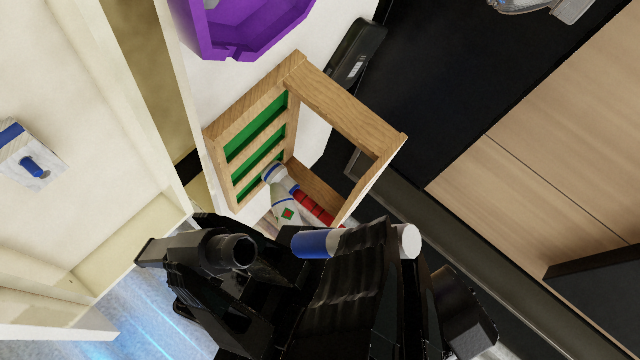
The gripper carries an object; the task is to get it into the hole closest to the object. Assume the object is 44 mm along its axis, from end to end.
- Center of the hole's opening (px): [245, 250]
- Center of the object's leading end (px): [299, 244]
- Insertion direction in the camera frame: [-0.70, 0.14, 0.70]
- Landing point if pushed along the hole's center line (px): [240, 246]
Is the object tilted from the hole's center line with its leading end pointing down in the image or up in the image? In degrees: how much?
0°
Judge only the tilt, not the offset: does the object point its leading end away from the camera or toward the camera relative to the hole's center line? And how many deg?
1° away
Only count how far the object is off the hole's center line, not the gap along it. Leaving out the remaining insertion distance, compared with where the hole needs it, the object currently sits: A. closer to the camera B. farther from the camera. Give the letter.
A
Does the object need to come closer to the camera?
No.
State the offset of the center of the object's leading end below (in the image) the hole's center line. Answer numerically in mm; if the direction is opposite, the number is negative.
-1.6
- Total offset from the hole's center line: 2.6 mm
